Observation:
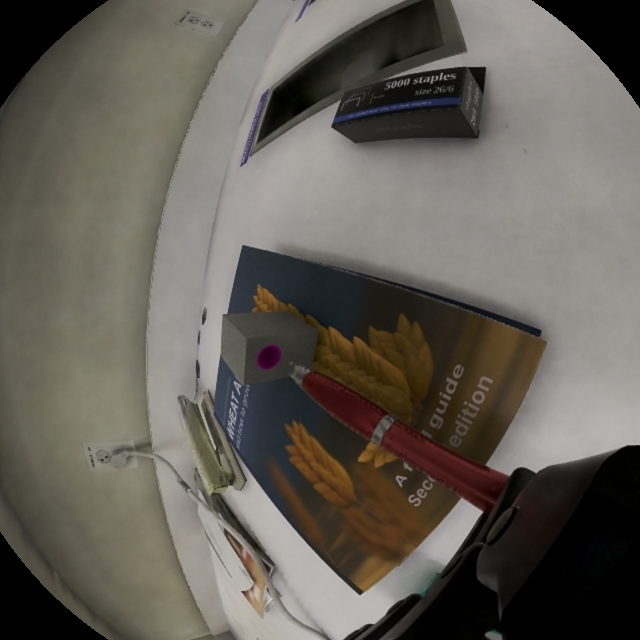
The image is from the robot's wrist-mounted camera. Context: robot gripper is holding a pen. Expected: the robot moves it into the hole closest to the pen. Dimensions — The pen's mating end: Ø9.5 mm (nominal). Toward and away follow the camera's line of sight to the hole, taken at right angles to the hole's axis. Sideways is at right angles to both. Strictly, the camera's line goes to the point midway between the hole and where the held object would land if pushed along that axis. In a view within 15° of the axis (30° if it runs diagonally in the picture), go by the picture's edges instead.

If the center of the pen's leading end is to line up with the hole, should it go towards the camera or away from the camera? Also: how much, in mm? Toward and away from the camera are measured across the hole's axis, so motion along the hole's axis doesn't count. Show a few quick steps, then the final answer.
Leading end at (288, 365), hole at (269, 357)
Gap along the axis ≈ 13.4 mm
Pushed straight in, it lands at (274, 353)
Its miss has a component of 0.8 px away from the camera
Scale that way ≈ 1.53 px/mm
Offset = 0.8 / 1.53 = 0.5 mm
Answer: towards, 0.5 mm
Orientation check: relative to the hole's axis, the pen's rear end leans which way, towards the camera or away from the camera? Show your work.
Leading end at (288, 365)
50 mm back along its center line: (375, 423)
If it were straight, that would be at (367, 430)
The difference has a component of 1.8 px away from the camera
At about 1.1 px/mm, that's 1.8 / 1.1 = 1.6 mm
Its rear end leans asin(1.6 / 50) = 2° that way, so its leading end points towards the camera
Answer: away
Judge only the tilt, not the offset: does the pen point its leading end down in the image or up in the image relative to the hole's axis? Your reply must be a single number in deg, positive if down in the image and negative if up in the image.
4
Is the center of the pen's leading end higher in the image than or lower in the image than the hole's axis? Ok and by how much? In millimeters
higher, 3.4 mm
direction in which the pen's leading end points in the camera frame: [-0.67, -0.31, 0.67]
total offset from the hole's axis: 3.4 mm
